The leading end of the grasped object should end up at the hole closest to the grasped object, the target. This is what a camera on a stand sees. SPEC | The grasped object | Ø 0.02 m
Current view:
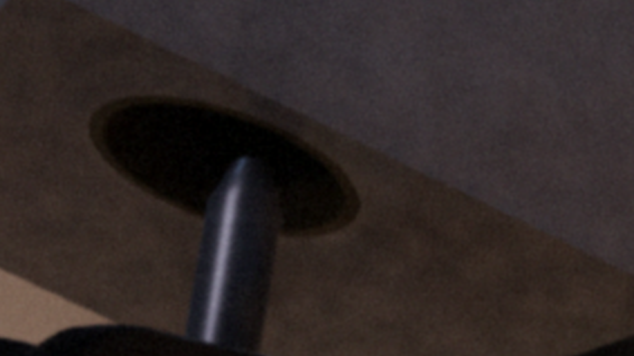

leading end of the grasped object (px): (252, 160)
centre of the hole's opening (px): (221, 168)
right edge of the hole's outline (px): (343, 210)
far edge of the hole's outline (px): (206, 214)
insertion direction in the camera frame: [0.36, -0.85, 0.38]
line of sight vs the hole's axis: 66°
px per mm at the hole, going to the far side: 4.8
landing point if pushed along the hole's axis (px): (258, 144)

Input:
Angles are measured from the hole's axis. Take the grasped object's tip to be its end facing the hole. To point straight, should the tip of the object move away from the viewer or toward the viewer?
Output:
away

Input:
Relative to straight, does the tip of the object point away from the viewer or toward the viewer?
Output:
toward

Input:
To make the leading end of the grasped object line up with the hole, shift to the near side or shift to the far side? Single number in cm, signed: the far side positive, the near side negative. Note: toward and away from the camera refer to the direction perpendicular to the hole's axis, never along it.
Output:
+0.71

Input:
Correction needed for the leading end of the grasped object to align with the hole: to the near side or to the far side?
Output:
far side

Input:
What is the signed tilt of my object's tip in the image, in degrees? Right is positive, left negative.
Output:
-9°

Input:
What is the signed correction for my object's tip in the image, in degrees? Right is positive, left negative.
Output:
9°
